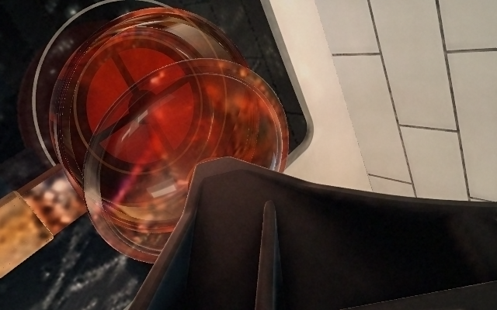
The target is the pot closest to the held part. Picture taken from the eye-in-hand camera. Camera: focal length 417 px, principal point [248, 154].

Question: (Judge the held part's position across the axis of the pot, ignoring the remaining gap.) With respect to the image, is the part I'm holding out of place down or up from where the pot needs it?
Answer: down

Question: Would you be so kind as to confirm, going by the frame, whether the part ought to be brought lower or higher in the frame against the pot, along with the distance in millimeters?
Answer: Higher, 14 mm

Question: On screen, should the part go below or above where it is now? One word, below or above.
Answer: above

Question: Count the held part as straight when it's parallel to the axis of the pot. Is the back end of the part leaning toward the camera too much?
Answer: Yes

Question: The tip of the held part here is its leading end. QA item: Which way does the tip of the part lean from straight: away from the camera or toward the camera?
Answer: The tip leans 2° away from the camera.

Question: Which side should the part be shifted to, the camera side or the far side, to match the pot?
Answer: The camera side, 6 mm.

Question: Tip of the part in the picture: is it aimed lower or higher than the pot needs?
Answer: higher

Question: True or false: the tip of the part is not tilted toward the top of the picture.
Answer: False
